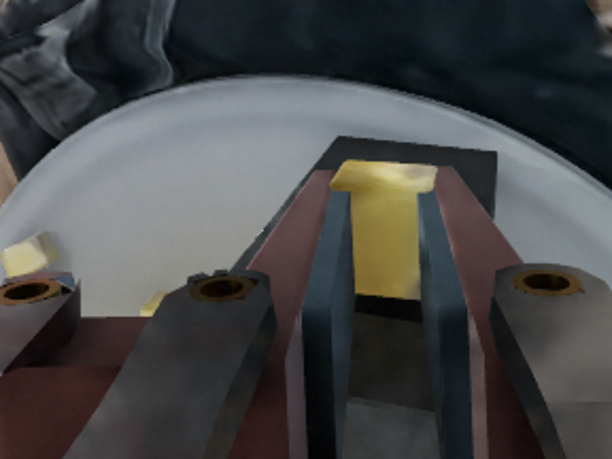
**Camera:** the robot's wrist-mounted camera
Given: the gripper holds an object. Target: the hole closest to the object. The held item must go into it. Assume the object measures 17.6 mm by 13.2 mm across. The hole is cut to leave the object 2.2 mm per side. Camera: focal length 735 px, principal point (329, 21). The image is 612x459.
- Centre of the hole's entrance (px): (385, 291)
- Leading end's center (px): (385, 279)
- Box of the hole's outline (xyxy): [318, 261, 447, 325]
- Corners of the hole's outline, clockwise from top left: (341, 261), (447, 276), (437, 325), (318, 306)
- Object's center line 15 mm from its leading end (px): (384, 198)
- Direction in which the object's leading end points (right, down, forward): [0.02, 0.99, 0.14]
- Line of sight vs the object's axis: 62.3°
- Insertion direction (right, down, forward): [-0.01, 0.99, 0.17]
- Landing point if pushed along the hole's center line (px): (384, 323)
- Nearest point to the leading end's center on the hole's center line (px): (386, 250)
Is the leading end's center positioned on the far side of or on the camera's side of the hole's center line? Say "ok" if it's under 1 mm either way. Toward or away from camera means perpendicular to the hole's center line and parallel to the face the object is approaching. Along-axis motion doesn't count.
Camera's side
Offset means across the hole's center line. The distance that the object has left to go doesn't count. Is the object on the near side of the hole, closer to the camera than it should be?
Yes
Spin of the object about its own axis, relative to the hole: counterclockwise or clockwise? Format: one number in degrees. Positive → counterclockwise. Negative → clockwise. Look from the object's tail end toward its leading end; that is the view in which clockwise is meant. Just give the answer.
+1.8
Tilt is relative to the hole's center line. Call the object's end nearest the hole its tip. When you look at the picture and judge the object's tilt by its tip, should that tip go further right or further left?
The tip should go further left.
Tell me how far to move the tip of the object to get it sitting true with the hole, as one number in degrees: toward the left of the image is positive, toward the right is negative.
1.8°
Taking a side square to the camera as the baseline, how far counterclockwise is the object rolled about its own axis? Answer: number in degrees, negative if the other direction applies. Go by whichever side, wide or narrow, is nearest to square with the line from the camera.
-9.2
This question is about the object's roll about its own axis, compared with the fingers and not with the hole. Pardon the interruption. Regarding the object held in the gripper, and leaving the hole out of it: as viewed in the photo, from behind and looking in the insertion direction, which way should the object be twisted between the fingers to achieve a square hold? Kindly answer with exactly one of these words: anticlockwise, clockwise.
anticlockwise
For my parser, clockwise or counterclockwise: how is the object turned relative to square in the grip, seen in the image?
clockwise
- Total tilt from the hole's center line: 2.4°
